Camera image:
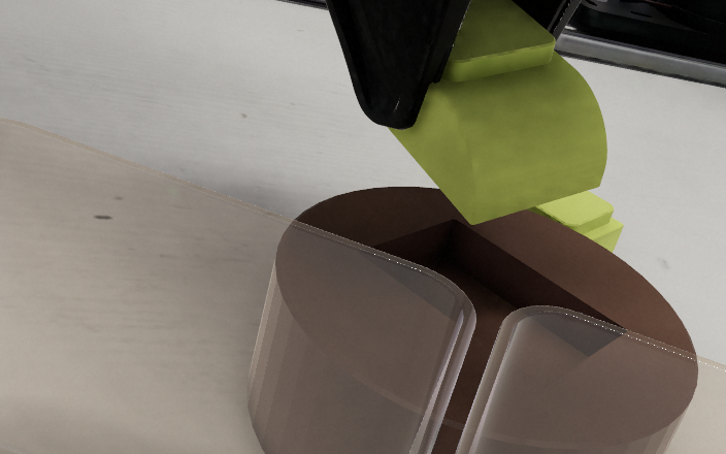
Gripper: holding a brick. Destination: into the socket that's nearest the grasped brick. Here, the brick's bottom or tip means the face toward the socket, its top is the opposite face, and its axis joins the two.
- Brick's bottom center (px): (474, 137)
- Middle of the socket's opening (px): (493, 291)
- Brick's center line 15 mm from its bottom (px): (485, 77)
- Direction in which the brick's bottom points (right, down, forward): [-0.17, 0.77, 0.62]
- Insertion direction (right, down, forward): [-0.29, 0.86, 0.41]
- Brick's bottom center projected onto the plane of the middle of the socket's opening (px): (443, 236)

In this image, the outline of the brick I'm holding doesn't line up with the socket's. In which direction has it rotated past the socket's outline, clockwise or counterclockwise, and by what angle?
Clockwise, 16.1°.

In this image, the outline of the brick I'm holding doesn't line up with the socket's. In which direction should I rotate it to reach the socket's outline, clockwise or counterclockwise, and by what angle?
Counterclockwise, 16.1°.

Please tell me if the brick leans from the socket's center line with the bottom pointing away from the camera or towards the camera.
Away

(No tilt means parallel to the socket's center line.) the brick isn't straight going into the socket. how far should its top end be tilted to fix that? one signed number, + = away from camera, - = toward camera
+13.9°

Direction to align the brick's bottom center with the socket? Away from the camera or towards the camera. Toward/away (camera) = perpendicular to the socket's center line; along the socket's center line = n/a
Towards

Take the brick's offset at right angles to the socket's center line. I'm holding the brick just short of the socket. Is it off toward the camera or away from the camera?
It's off away from the camera.

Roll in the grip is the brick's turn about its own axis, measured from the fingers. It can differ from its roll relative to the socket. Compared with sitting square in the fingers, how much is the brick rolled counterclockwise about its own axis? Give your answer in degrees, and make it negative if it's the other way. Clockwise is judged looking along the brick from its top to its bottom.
-12.1
